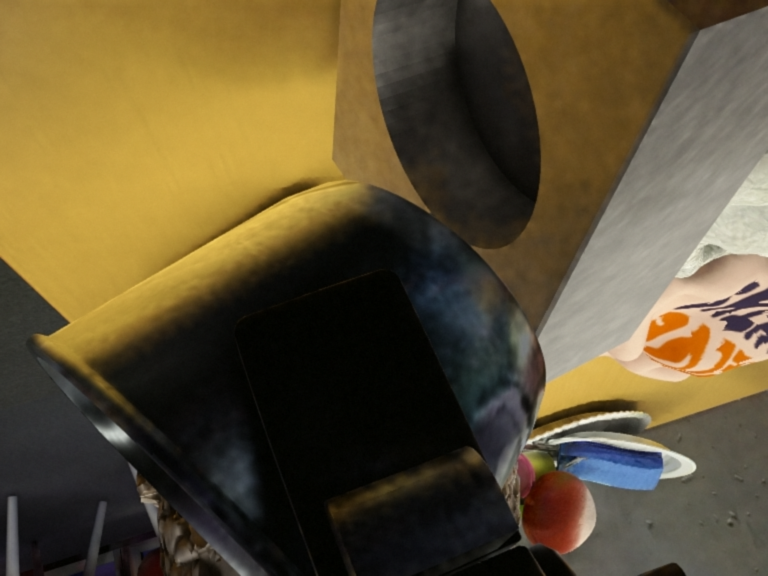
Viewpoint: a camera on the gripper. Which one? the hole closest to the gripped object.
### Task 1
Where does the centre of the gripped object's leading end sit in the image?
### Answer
(423, 298)

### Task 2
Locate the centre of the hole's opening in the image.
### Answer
(445, 110)

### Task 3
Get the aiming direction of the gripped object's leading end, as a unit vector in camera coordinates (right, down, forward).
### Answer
[0.65, -0.65, 0.39]

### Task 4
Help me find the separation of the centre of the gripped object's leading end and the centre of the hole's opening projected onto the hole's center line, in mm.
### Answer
33.8 mm

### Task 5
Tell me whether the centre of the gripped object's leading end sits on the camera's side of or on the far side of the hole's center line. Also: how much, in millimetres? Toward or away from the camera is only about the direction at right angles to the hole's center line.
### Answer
Camera's side, 27.3 mm

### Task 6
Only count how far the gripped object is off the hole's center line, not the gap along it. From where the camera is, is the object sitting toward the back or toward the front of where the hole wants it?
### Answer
front

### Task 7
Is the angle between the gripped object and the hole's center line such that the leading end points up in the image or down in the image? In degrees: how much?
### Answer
Up, 19°

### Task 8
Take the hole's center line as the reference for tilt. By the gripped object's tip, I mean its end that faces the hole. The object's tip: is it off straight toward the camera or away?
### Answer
Away, by 7°.

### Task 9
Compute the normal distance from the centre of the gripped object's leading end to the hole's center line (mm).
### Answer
44.1 mm
